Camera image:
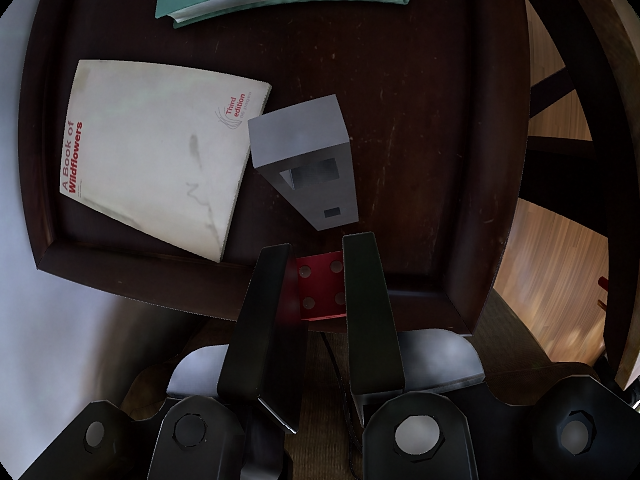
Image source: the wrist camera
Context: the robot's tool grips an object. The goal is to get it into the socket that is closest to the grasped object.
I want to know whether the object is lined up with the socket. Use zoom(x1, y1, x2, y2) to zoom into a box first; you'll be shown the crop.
zoom(180, 80, 460, 360)
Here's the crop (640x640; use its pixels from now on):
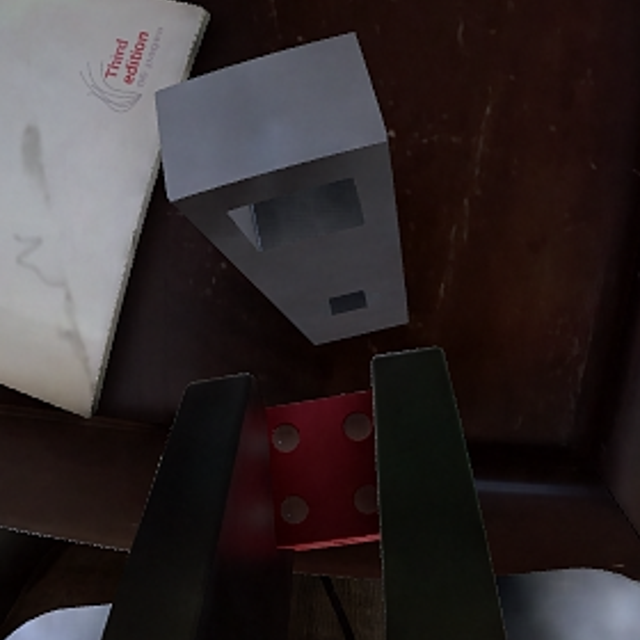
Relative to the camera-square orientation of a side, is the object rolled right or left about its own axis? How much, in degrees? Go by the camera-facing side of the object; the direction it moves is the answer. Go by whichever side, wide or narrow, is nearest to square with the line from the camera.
8° left
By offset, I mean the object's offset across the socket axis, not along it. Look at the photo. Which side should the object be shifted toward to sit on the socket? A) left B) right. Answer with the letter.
B
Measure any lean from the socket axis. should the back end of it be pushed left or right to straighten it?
right
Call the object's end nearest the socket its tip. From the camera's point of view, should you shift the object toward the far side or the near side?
The far side
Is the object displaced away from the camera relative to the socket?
No
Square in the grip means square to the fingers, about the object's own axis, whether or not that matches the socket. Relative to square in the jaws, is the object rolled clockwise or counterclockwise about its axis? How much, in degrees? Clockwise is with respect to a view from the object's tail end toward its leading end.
0°
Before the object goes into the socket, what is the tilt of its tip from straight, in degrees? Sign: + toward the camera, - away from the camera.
-9°
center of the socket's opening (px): [301, 217]
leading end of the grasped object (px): [328, 414]
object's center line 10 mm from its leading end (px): [339, 500]
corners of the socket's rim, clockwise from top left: [225, 211], [353, 176], [366, 224], [259, 252]
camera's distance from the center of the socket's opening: 8.1 cm
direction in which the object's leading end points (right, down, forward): [-0.12, -0.94, 0.33]
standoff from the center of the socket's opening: 2.61 cm
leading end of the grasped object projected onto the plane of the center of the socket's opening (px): [284, 208]
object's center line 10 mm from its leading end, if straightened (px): [346, 499]
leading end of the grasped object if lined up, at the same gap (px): [344, 413]
